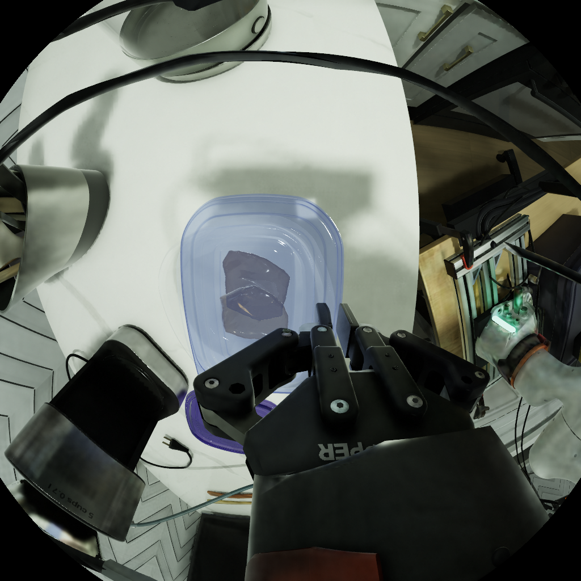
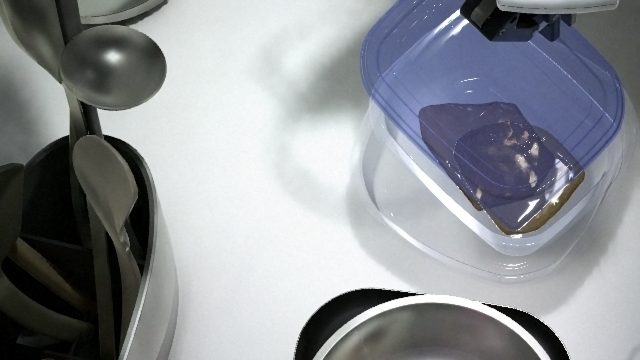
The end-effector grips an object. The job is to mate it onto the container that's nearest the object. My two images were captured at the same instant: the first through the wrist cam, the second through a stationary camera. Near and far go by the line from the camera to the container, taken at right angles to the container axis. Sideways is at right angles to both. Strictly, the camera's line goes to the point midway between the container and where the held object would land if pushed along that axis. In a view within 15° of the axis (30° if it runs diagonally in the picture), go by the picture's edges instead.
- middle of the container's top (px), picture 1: [242, 320]
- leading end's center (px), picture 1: [256, 308]
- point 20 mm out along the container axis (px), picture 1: [237, 333]
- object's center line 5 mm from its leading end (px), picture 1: [255, 311]
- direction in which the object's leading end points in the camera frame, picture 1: [0.08, -0.33, 0.94]
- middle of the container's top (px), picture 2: [495, 127]
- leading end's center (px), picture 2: [490, 82]
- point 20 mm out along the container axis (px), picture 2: [495, 115]
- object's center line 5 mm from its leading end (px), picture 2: [489, 79]
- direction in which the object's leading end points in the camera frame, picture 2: [0.15, 0.32, 0.94]
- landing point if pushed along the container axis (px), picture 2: [490, 92]
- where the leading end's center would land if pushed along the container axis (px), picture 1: [259, 300]

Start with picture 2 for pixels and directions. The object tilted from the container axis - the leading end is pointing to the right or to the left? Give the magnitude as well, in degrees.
4 degrees right

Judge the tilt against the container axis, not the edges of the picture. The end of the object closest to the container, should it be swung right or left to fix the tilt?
It should be swung left.

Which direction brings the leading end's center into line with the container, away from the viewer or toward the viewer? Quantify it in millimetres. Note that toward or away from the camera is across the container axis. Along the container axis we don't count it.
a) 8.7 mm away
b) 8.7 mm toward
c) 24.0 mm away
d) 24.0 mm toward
d

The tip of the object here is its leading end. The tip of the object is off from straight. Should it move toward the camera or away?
toward

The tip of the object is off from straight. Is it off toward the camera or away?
away

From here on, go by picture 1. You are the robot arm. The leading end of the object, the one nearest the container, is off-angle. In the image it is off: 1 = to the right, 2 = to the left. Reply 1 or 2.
1
